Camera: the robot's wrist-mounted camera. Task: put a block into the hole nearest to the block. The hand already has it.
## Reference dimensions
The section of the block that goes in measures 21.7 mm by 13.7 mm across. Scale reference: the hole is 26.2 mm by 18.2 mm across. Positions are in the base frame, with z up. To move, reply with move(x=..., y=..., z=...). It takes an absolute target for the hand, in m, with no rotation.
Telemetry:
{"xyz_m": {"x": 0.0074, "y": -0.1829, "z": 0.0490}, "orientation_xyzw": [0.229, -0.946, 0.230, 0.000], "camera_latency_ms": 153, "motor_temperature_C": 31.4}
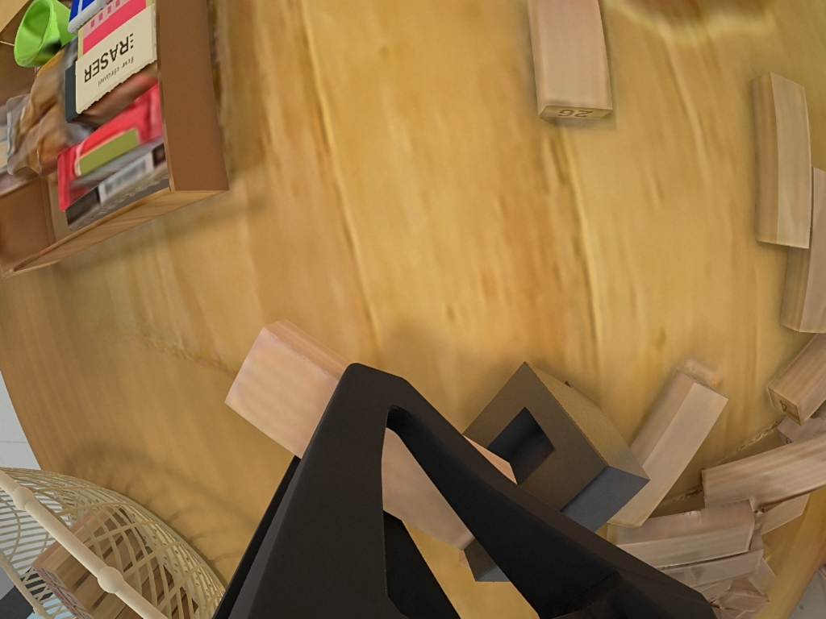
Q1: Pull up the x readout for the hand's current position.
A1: 0.0074
